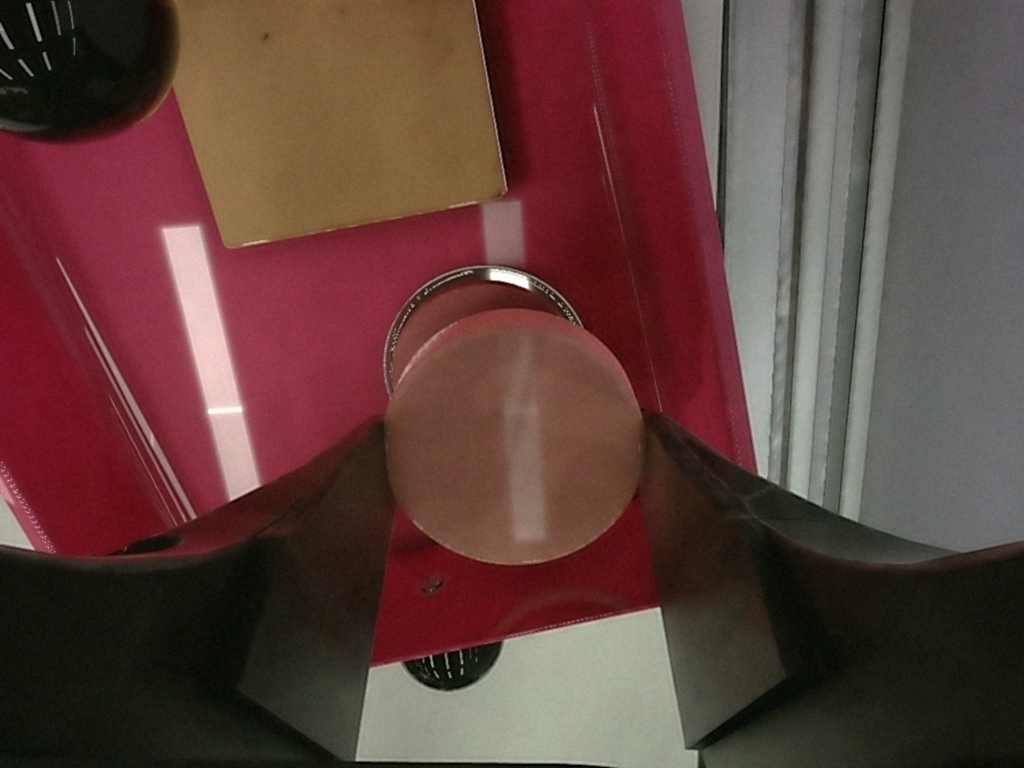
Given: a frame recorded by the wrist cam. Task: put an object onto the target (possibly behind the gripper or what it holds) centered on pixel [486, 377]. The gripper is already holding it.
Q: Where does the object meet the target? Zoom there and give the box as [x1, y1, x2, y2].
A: [170, 220, 660, 710]
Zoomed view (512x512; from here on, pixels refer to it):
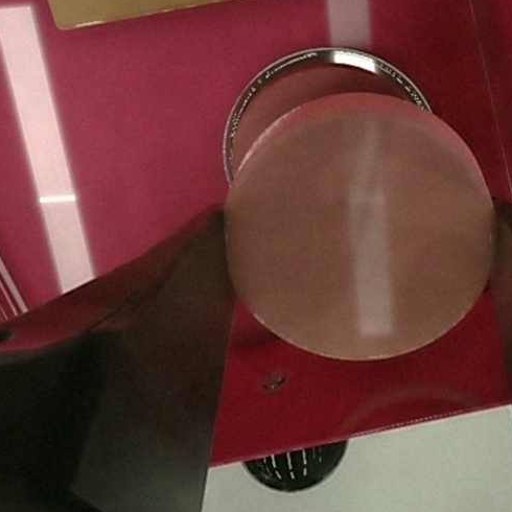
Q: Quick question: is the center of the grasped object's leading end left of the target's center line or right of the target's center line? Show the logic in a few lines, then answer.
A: Leading end at (359, 218), target at (330, 165)
Gap along the axis ≈ 21.5 mm
Pushed straight on, it lands at (359, 183)
Its miss has a component of 30.5 px right
Scale that way ≈ 4.08 px/mm
Offset = 30.5 / 4.08 = 7.5 mm
Answer: right
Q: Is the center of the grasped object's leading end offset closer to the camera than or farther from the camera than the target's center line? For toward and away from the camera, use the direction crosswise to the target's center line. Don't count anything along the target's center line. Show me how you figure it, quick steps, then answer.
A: Leading end at (359, 218), target at (330, 165)
Gap along the axis ≈ 21.5 mm
Pushed straight on, it lands at (359, 183)
Its miss has a component of 15.8 px farther from the camera
Scale that way ≈ 3.83 px/mm
Offset = 15.8 / 3.83 = 4.1 mm
Answer: farther
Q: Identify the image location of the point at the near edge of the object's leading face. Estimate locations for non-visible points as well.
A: (369, 92)
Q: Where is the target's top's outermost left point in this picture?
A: (230, 157)
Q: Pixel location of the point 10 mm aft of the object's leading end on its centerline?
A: (358, 238)
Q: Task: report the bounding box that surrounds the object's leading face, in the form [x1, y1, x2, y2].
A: [231, 92, 488, 329]
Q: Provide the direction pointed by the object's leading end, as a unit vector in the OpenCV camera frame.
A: [0.02, -0.34, 0.94]
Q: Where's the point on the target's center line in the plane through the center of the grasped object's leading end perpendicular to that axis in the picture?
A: (326, 198)
